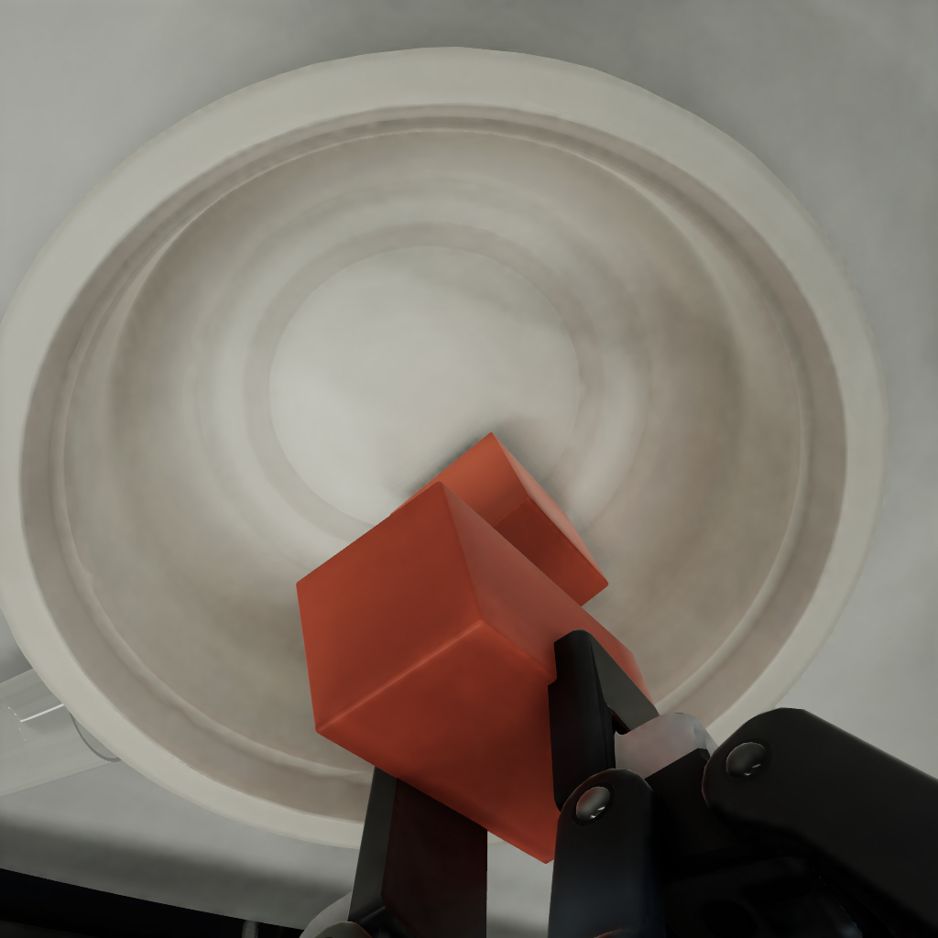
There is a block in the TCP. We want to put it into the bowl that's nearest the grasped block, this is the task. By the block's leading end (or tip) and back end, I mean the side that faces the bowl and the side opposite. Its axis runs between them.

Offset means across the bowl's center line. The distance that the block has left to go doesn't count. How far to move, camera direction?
13.3 mm toward the camera.
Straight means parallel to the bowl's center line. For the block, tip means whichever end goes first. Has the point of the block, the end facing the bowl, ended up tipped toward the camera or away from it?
Toward the camera
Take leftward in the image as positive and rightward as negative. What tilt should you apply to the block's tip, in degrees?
-5.0°
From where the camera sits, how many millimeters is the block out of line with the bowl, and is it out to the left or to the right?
2.3 mm, to the right
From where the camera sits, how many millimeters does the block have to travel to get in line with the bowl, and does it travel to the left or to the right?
2.3 mm, to the left
